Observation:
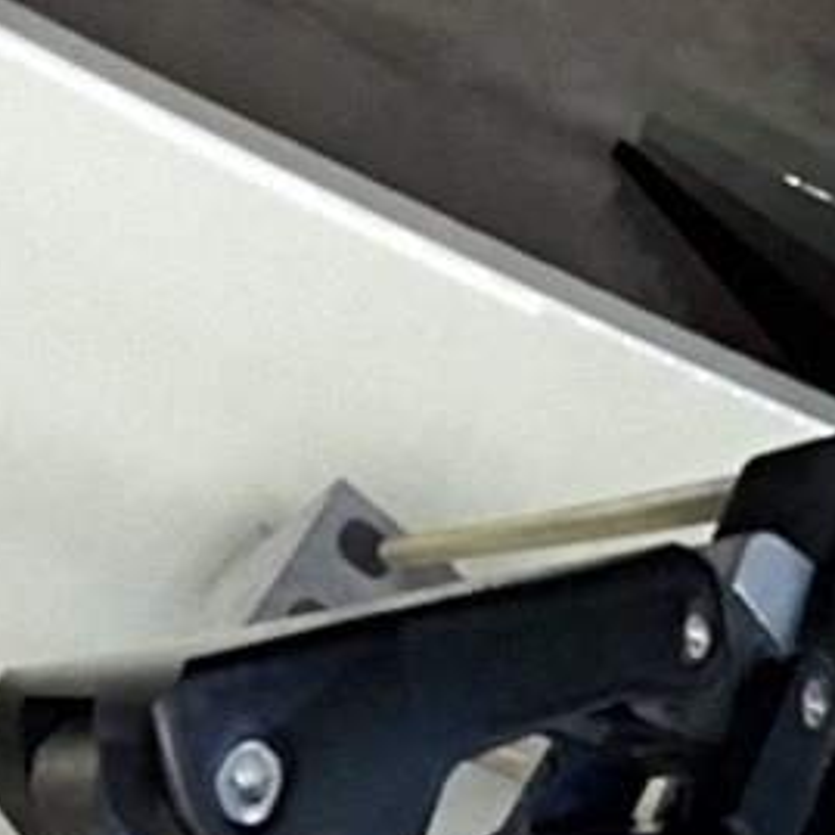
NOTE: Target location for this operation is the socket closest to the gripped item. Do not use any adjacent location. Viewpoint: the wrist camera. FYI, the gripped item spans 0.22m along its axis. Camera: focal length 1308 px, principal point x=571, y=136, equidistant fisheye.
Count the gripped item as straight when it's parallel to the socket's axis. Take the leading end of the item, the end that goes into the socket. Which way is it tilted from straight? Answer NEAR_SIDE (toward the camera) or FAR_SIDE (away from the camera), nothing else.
FAR_SIDE

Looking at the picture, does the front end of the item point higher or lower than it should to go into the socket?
higher

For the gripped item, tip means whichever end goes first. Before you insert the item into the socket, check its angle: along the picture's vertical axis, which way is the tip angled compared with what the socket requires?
Up

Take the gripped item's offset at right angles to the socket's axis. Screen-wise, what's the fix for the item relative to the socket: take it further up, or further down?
Take it further up on the screen.

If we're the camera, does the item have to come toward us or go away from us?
toward us

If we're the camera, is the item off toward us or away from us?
away from us

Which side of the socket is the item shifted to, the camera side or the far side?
The far side, 1.4 mm.
